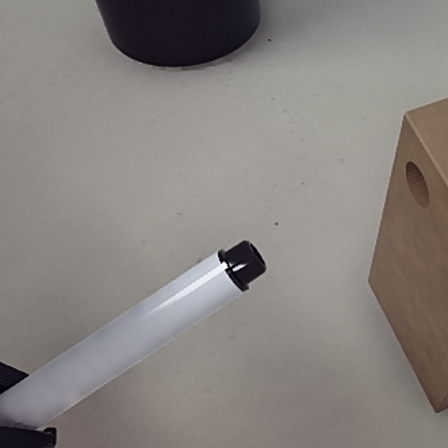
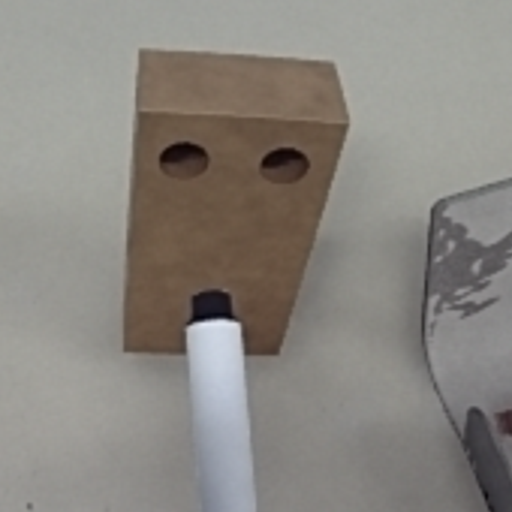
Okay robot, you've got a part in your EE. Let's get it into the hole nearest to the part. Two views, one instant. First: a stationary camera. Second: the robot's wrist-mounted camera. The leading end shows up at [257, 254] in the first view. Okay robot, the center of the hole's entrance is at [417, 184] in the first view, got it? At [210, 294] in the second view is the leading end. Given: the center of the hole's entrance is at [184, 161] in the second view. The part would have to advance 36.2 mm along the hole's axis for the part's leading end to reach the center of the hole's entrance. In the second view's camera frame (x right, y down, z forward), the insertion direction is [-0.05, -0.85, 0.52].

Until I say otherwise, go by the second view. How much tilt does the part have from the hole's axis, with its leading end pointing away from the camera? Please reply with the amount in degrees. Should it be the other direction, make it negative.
-22
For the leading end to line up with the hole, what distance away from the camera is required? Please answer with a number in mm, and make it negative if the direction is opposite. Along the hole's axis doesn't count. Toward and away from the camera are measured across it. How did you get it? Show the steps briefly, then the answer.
The second view: leading end at [210, 294], hole at [184, 161]
The first view: leading end at [257, 254], hole at [417, 184]
Let g be the gap along the axis, d the offset away from the second view's camera, and s the offset to the right in the second view
s ≈ 3.3 mm
In the second view it looks 23.0 mm out along the axis: 0.68 g + 0.74 d - 0.01 s = 23.0
In the first view it looks 32.7 mm out along the axis: 0.94 g + 0.29 d - 0.2 s = 32.7
Solving: g = 36.1 mm, d = -2.1 mm
Answer: +2.1
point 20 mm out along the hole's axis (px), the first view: [328, 218]
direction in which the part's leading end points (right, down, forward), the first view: [0.83, -0.55, 0.01]
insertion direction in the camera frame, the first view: [0.89, -0.33, 0.31]
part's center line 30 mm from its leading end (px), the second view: [224, 469]
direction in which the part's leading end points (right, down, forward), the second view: [-0.08, -0.98, 0.17]
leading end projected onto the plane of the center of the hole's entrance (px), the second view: [200, 153]
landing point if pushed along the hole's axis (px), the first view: [425, 190]
